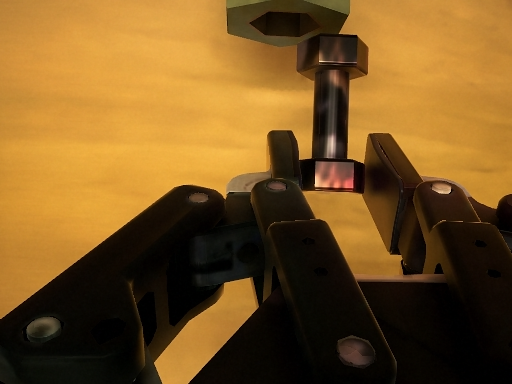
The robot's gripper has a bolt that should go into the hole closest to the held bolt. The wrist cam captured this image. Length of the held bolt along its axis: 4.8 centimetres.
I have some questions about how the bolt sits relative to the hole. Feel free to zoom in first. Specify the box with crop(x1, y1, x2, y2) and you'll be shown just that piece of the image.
crop(130, 0, 410, 280)
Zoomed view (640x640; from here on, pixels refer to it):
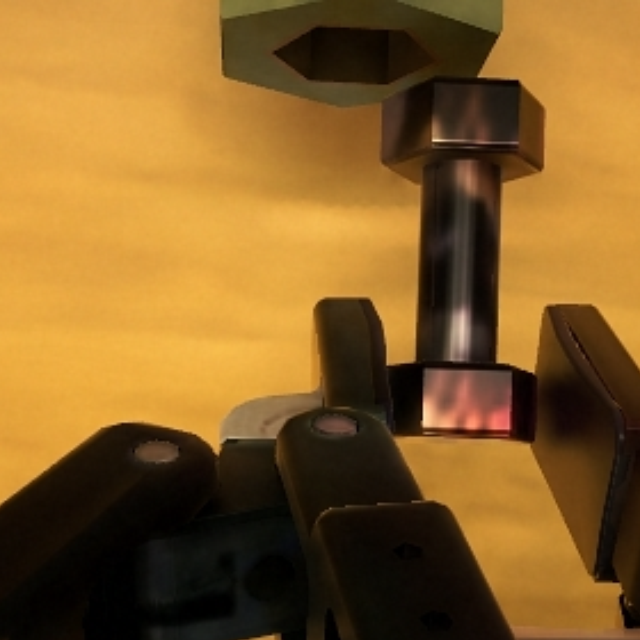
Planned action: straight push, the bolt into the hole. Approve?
Not yet. Shift the bolt 15.7 mm to the left and 3.3 mm away from the viewer. Then push it straight in.
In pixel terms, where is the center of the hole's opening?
[354, 57]
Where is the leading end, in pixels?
[464, 95]
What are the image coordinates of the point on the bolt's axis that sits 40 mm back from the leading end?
[455, 382]
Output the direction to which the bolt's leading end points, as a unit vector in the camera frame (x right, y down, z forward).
[0.04, -1.00, 0.05]
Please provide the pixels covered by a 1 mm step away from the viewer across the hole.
2.7
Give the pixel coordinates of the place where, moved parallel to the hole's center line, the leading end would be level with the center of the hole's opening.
[465, 48]
